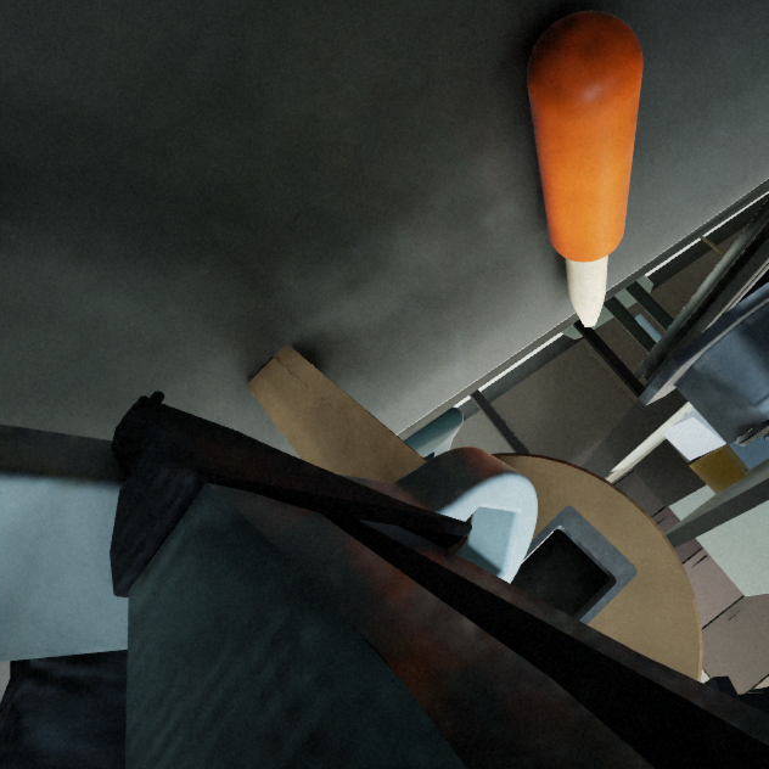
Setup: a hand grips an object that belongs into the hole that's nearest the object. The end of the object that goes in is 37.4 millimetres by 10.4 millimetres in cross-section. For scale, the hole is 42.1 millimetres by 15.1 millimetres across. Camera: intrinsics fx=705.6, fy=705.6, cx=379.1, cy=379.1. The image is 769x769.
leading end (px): (499, 553)
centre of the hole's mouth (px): (513, 627)
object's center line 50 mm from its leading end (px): (330, 551)
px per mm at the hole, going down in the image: 5.4
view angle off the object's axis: 29°
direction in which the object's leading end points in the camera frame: [0.62, 0.20, 0.76]
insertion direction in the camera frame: [0.22, 0.24, 0.95]

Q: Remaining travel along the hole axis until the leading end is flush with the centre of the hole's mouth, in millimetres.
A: Hard to tell when looking along the axis: about 0 to 7 mm. A side view would settle it.
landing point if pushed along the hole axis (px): (500, 553)

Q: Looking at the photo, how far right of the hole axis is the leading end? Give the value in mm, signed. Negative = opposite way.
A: -2

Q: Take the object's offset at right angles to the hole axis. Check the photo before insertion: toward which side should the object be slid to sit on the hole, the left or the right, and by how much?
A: The right, 2 mm

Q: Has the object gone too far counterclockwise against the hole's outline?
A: Yes

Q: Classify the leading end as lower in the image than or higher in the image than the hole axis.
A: higher

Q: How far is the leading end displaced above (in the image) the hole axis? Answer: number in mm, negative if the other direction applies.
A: 14
